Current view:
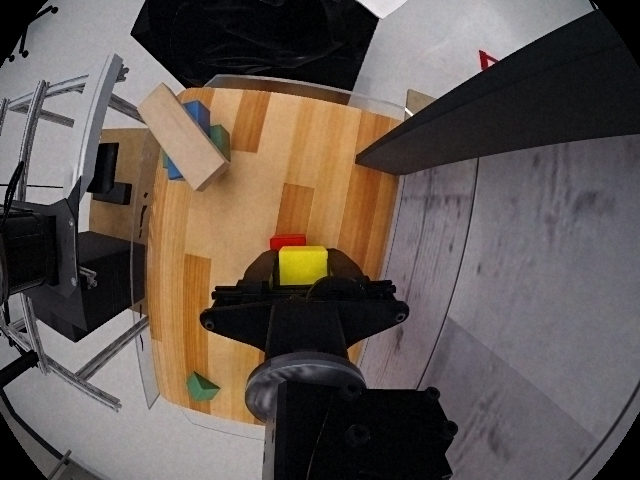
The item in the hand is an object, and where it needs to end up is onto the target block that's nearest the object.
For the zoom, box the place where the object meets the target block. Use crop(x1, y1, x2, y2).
crop(240, 200, 370, 330)
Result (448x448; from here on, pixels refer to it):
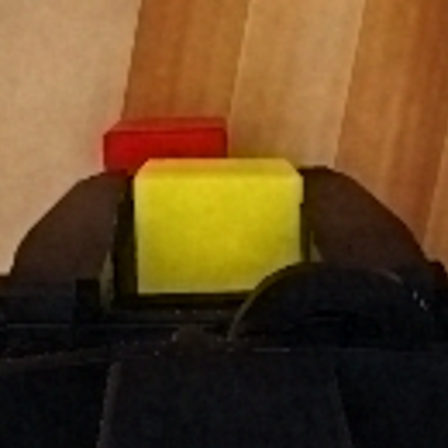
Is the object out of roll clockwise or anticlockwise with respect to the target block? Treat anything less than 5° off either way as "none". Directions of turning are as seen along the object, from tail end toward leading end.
none
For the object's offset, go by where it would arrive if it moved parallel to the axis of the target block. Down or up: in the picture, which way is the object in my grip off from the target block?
down
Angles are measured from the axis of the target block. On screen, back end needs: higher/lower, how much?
Lower, 3.9°
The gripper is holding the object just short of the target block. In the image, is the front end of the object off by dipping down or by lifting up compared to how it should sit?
down
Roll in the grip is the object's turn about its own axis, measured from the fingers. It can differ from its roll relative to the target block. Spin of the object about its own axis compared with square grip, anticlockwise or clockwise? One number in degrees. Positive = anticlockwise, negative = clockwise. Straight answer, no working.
-1.7
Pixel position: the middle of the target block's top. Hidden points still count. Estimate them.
[166, 191]
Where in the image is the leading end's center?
[217, 228]
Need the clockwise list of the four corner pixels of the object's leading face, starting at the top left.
[145, 159], [288, 158], [287, 295], [147, 296]
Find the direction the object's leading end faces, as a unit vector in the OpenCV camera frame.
[-0.08, -0.07, 0.99]
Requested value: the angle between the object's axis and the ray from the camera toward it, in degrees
9.9°
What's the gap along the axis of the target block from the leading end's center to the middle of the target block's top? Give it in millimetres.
Unclear when looking along the axis: roughly 21 to 43 mm. A look from the side would help.
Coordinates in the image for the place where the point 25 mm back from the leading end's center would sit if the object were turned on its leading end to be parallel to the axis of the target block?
[217, 261]
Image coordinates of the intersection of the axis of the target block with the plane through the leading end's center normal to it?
[159, 215]
